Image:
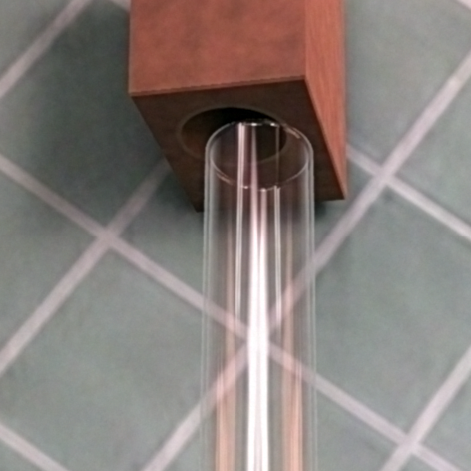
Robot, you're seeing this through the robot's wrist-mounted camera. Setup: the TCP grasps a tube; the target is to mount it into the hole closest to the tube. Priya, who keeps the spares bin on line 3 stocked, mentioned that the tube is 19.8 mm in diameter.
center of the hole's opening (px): [234, 136]
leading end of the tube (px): [259, 152]
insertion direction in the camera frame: [-0.02, -0.97, 0.23]
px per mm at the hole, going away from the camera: 2.7
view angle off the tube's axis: 52°
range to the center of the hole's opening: 27.7 cm
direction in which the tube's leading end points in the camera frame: [-0.03, -0.93, 0.36]
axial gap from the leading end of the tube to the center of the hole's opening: 11 mm
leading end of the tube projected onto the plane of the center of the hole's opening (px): [259, 101]
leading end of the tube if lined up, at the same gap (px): [234, 185]
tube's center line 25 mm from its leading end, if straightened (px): [259, 278]
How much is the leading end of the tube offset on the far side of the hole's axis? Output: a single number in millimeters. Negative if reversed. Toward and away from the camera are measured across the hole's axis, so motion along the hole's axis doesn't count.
-12
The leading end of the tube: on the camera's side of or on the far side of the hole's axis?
camera's side
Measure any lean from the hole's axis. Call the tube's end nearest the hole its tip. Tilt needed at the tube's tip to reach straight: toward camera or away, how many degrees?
Toward, 8°
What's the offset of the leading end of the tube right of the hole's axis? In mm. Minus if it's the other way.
5
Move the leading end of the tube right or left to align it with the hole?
left
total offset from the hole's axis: 13 mm
